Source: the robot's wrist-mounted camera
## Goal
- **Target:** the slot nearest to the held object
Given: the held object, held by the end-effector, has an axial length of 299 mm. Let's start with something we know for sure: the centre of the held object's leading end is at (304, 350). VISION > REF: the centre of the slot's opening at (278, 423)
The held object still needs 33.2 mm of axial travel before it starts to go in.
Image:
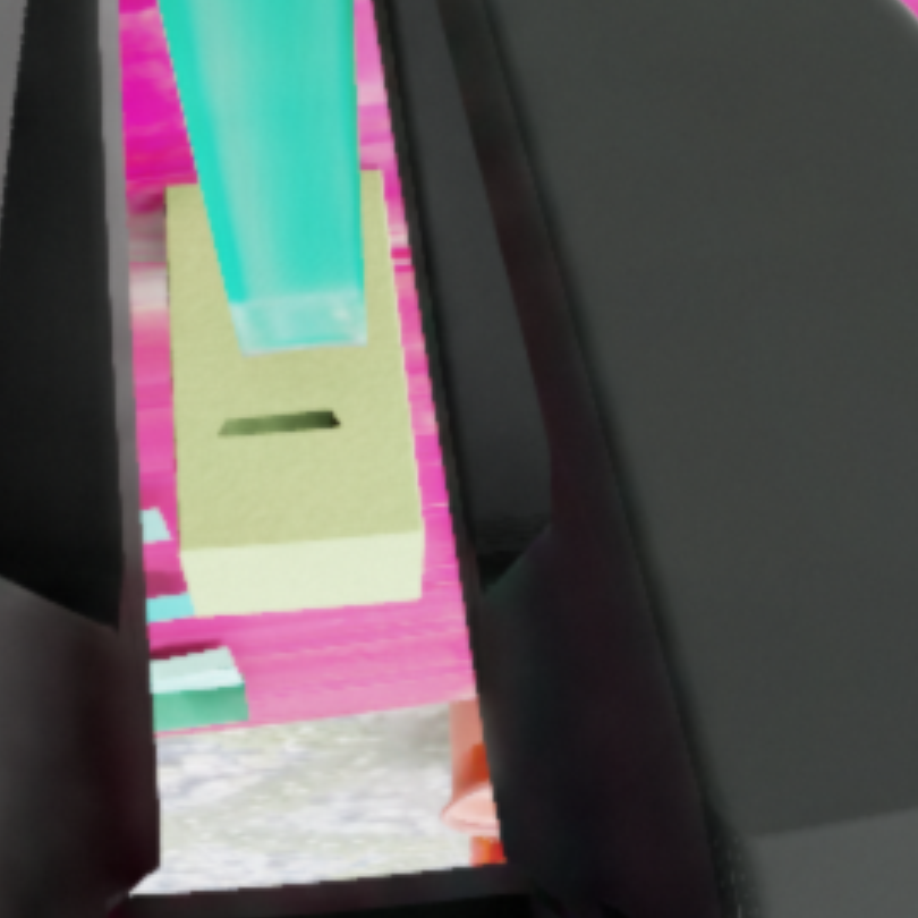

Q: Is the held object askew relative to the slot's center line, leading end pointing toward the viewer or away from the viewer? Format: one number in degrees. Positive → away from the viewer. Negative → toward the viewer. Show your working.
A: If it were straight, the held object would be seen about 28° from end-on
It's seen about 19° from end-on
Its back end leans 28 - 19 = 9° toward the viewer, so its leading end points away from the viewer
So: 9
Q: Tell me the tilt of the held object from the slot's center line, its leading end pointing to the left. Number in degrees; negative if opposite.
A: -1
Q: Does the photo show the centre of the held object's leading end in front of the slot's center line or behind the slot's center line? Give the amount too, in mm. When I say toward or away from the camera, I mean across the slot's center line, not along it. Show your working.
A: Leading end at (304, 350), slot at (278, 423)
Gap along the axis ≈ 33.2 mm
Pushed straight in, it lands at (313, 459)
Its miss has a component of 39.5 px toward the viewer
Scale that way ≈ 6.42 px/mm
Offset = 39.5 / 6.42 = 6.2 mm
So: 6.2 mm in front
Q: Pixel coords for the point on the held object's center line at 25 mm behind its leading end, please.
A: (295, 278)
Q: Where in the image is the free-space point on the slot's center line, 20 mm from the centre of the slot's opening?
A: (271, 358)
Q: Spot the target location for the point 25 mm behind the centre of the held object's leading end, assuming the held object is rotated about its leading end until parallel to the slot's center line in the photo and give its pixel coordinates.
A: (296, 247)
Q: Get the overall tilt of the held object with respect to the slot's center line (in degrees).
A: 9
